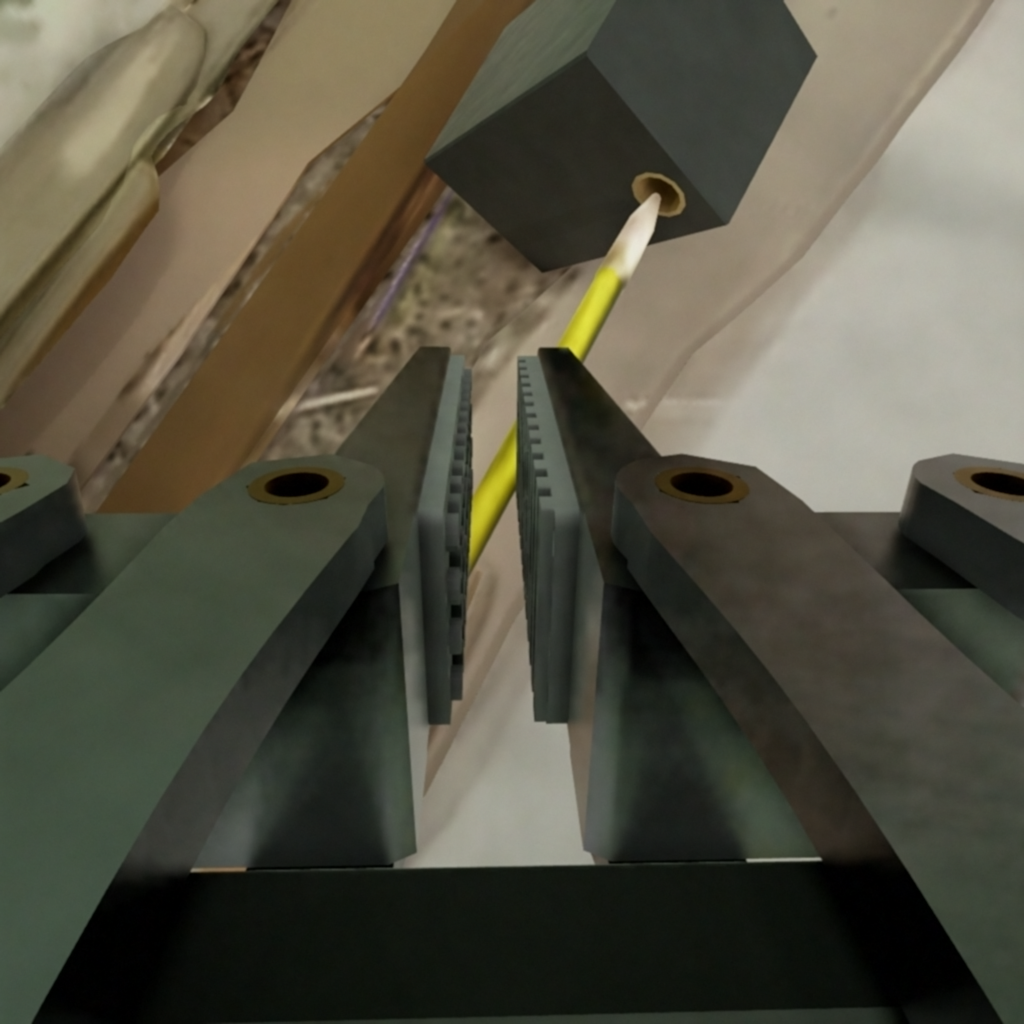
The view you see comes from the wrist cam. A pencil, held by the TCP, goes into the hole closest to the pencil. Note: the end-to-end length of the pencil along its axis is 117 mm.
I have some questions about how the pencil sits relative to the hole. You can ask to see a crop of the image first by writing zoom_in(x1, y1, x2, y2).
zoom_in(540, 100, 780, 340)
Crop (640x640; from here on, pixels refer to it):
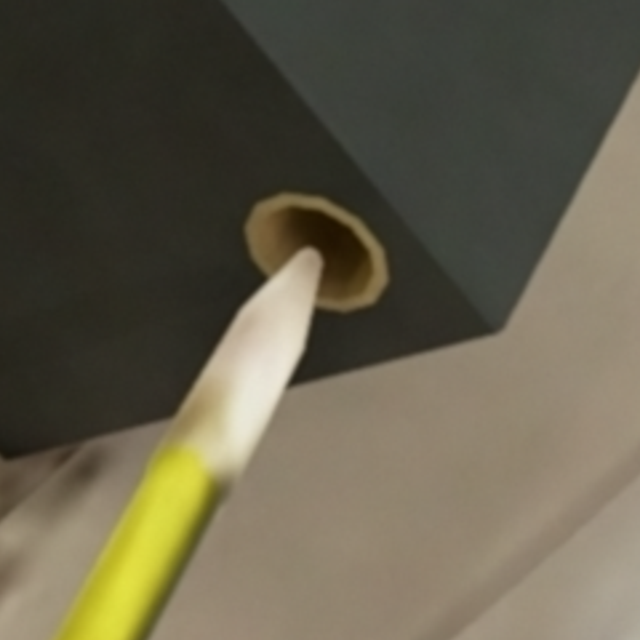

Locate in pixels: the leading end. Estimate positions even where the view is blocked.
(310, 259)

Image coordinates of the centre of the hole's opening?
(315, 254)

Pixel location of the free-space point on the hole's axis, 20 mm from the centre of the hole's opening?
(193, 477)

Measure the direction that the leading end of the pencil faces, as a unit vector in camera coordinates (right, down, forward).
[0.43, -0.82, 0.38]

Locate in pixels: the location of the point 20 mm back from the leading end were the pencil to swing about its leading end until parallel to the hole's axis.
(186, 483)

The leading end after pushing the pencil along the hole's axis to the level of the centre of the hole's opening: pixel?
(314, 251)

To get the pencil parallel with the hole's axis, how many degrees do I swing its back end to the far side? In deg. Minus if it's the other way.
+14

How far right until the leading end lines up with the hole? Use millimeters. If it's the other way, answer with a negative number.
+0.2

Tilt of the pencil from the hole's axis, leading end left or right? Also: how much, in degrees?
0°
